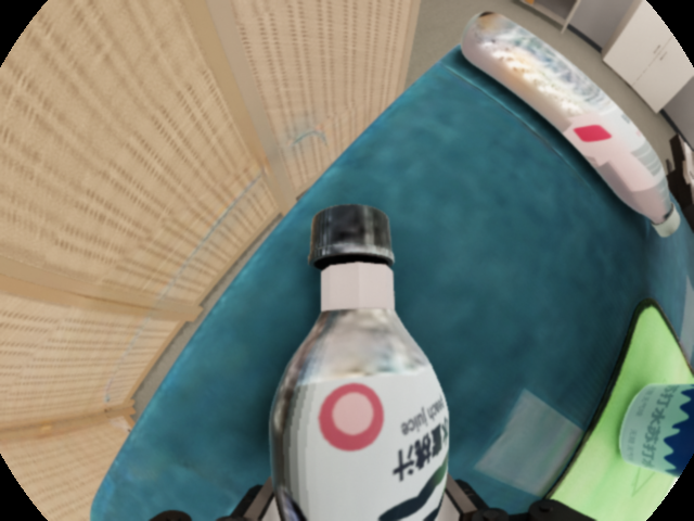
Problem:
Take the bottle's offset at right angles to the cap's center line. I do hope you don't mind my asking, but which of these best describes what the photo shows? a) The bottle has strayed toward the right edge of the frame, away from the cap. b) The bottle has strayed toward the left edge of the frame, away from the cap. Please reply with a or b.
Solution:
a

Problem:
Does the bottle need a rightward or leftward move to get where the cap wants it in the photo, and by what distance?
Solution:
Leftward, 2.3 mm
